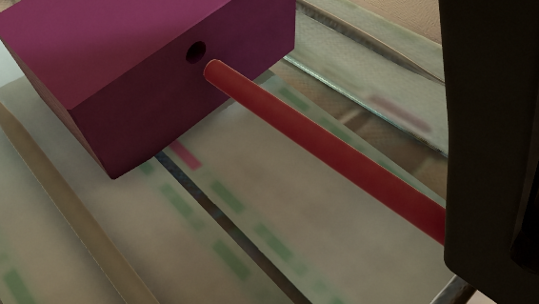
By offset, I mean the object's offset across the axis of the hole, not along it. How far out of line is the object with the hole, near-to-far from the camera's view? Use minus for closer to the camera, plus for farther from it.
-3.0 mm
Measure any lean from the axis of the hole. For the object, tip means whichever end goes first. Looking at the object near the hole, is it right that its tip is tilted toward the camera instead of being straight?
Yes
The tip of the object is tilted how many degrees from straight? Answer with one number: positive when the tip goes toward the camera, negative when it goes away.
+6.8°
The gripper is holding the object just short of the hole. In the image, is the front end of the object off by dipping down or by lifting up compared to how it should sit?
down
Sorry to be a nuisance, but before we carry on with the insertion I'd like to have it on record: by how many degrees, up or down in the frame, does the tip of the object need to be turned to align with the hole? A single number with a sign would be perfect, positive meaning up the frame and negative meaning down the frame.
+4.2°
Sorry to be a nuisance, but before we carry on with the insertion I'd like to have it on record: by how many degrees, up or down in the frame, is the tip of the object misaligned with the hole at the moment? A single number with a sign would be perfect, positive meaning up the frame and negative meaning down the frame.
-4.2°
